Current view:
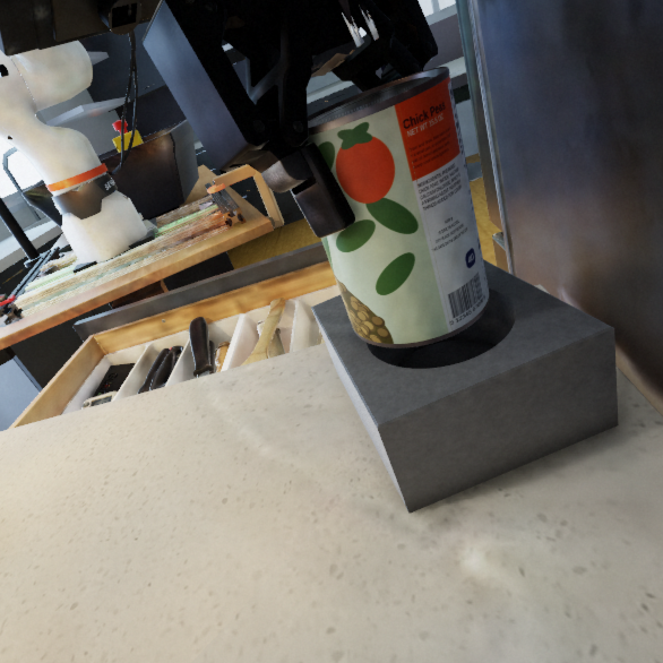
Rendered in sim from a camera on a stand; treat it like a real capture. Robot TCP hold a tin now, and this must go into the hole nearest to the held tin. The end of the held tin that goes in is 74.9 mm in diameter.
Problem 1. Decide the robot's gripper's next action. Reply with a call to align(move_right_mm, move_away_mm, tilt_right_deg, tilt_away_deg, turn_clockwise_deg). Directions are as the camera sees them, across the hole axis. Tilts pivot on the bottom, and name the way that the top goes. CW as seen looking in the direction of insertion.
align(7.4, -14.5, 0, 0, 0)
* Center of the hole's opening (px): [435, 322]
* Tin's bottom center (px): [417, 308]
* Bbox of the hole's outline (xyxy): [366, 285, 515, 368]
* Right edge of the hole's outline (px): [512, 304]
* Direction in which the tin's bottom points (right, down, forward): [0.35, 0.82, 0.45]
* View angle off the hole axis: 58 degrees
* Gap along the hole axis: 2.9 mm
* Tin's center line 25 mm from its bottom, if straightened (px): [406, 269]
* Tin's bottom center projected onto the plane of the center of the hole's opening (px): [418, 312]
